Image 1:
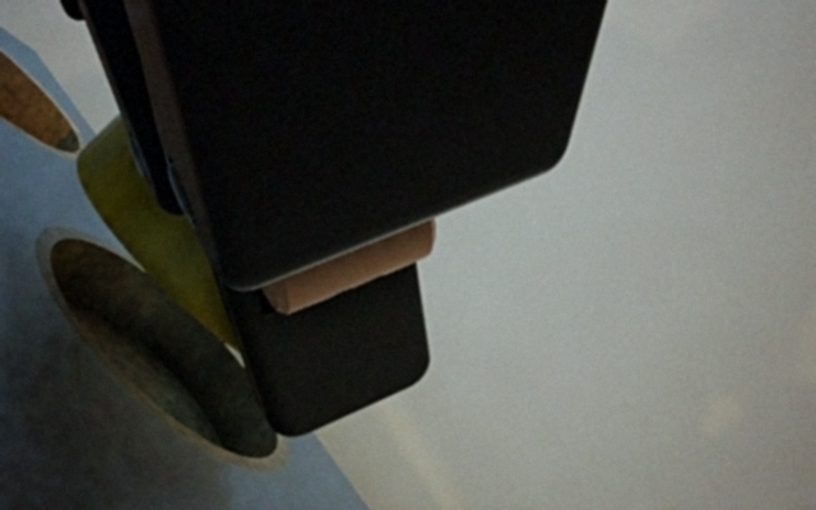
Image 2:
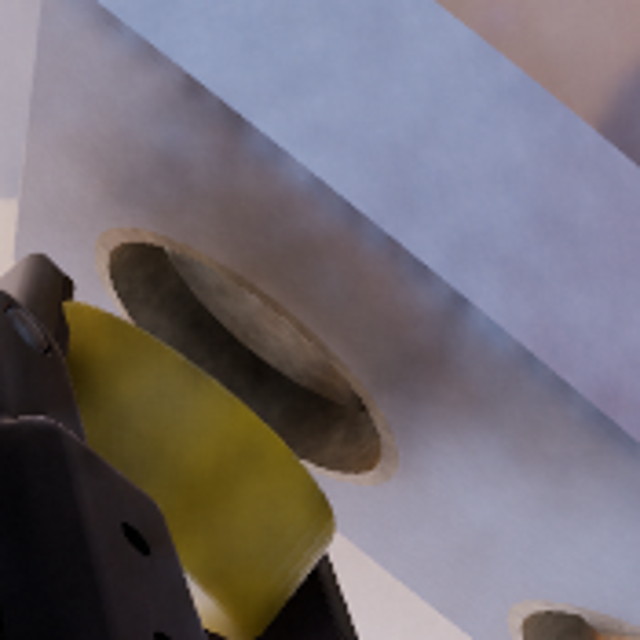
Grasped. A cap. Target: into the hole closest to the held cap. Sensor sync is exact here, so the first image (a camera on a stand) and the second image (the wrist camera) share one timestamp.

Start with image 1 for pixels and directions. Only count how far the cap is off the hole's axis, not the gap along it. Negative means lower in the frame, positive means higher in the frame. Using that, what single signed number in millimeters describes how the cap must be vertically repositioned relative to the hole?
-5.2 mm
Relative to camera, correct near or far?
Far
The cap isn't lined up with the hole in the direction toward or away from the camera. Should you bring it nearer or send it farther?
Farther
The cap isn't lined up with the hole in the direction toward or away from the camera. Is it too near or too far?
Too near
